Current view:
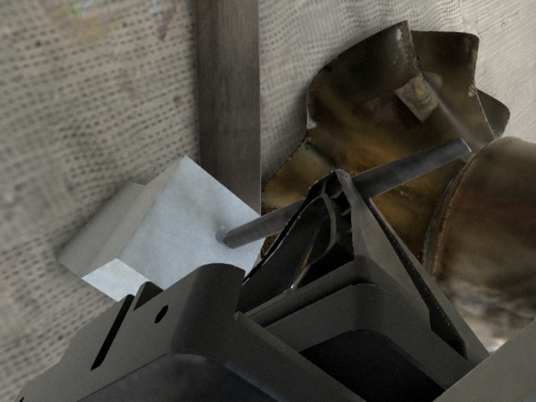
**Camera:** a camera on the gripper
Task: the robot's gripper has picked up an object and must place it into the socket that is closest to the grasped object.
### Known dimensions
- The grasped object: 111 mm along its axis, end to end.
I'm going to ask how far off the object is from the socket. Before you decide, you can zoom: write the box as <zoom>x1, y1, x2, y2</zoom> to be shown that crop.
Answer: <zoom>190, 190, 290, 290</zoom>
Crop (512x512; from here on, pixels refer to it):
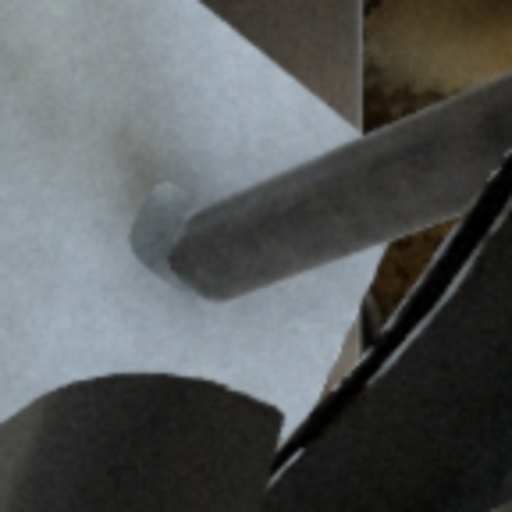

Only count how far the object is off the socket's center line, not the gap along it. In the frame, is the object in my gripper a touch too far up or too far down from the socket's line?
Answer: down
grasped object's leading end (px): (203, 258)
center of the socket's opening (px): (178, 237)
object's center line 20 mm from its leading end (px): (340, 203)
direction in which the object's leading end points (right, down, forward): [-0.60, 0.28, 0.75]
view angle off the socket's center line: 35 degrees
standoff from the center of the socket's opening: 3 mm
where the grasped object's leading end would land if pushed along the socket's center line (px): (186, 266)
